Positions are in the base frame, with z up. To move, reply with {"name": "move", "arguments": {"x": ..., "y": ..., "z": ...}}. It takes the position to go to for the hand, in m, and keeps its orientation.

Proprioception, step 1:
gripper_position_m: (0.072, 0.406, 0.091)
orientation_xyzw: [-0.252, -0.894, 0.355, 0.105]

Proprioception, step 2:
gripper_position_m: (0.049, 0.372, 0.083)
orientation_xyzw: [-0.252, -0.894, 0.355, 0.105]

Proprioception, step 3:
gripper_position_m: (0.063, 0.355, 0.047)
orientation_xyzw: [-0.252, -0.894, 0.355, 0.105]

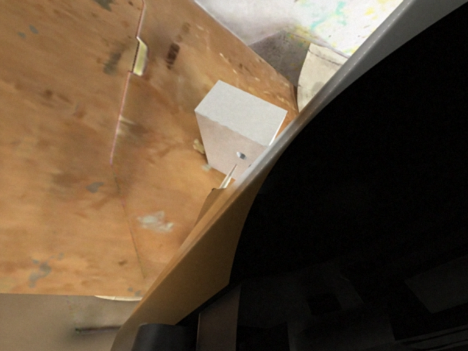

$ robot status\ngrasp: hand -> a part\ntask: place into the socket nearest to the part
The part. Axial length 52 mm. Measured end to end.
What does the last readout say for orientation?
[-0.252, -0.894, 0.355, 0.105]
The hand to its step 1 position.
{"name": "move", "arguments": {"x": 0.072, "y": 0.406, "z": 0.091}}
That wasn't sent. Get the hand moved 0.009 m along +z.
{"name": "move", "arguments": {"x": 0.063, "y": 0.355, "z": 0.056}}
